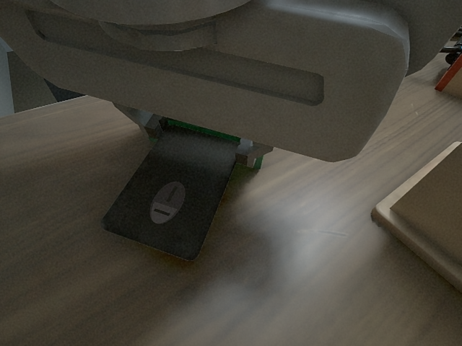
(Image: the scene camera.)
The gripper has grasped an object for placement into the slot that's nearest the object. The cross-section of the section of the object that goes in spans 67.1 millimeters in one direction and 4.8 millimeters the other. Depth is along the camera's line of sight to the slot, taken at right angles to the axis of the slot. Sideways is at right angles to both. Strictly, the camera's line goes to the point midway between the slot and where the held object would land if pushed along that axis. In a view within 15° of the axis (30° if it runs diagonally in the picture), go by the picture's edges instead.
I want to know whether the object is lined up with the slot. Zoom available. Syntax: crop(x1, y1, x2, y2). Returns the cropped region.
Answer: crop(110, 70, 300, 260)
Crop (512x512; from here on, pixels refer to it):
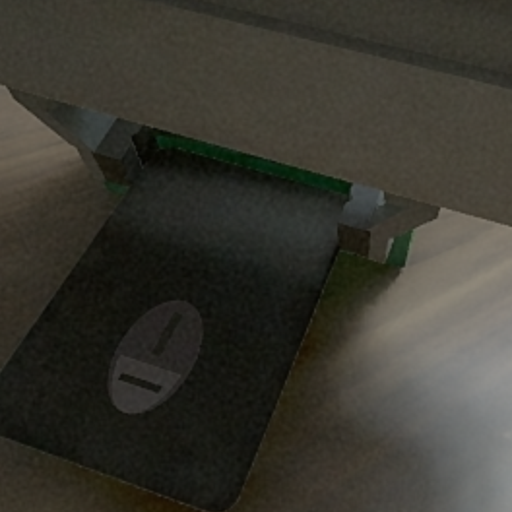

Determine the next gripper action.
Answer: Tilt the object's rear end 4° toward the viewer, pivoting on its leading end. Move the object 4.7 mm away from the viewer. Then guide it straight in.
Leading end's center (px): (257, 172)
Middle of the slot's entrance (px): (257, 170)
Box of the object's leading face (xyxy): [165, 142, 353, 202]
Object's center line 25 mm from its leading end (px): (225, 230)
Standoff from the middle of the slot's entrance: 5.1 mm
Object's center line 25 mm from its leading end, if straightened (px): (225, 226)
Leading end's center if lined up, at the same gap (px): (251, 180)
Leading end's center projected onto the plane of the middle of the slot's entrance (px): (263, 162)
